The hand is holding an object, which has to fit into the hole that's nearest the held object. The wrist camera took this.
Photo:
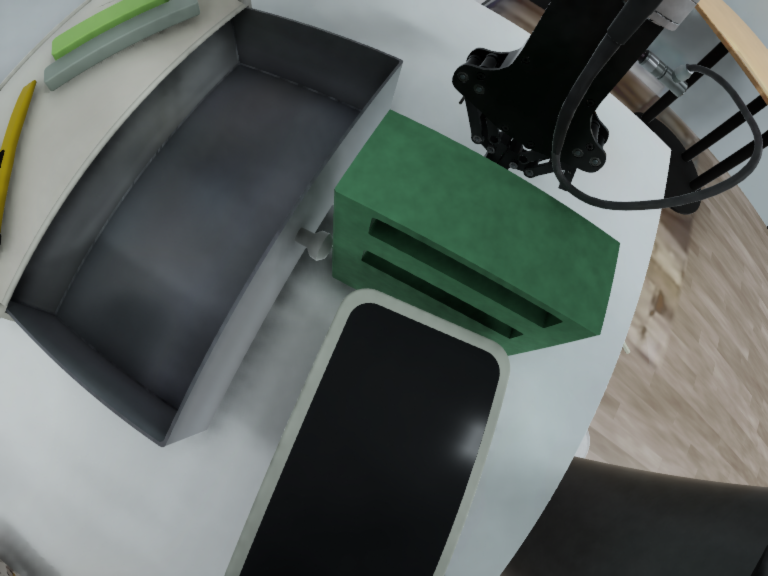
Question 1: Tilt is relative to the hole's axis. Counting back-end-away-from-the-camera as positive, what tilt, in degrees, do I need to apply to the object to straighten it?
7 degrees
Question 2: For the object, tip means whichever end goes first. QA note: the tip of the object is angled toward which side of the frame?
Left
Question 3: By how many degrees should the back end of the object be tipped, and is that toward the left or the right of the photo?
6°, toward the left.
